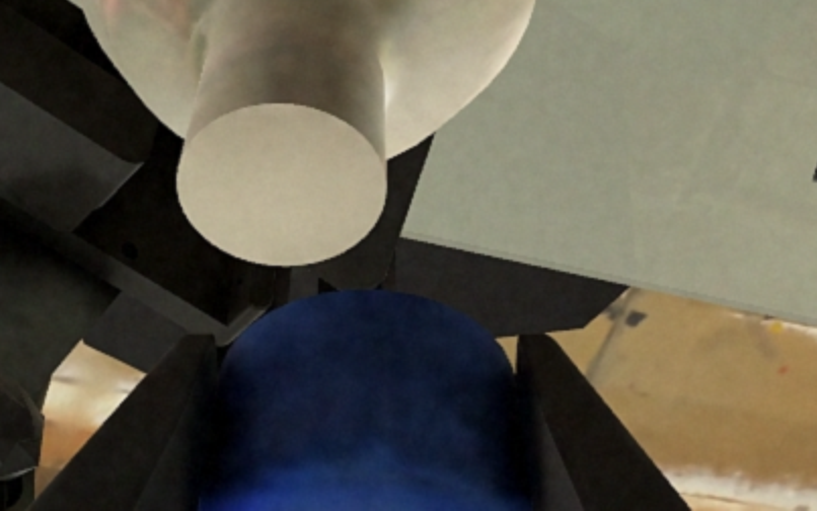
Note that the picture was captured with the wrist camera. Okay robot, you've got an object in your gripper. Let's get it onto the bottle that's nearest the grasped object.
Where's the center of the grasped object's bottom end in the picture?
(366, 393)
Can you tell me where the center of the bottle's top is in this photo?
(281, 188)
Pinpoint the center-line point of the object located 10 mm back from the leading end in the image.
(365, 498)
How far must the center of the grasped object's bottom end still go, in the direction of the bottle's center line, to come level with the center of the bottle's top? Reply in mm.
25 mm
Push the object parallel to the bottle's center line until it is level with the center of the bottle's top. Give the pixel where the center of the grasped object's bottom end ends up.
(368, 207)
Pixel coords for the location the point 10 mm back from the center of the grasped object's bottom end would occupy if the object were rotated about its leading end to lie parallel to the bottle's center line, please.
(365, 496)
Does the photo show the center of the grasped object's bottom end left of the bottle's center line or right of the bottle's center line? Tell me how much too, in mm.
right, 10 mm
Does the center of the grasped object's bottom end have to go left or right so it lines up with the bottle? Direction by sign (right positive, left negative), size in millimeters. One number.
-10
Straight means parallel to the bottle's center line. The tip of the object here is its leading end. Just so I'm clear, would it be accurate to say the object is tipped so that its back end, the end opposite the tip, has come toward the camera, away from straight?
No
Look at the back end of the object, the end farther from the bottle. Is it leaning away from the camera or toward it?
Away
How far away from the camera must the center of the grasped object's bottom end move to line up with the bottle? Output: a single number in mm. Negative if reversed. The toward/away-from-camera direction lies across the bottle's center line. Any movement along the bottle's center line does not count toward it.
-2
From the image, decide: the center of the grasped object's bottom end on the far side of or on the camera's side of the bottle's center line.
far side
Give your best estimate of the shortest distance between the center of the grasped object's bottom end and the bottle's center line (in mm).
10 mm
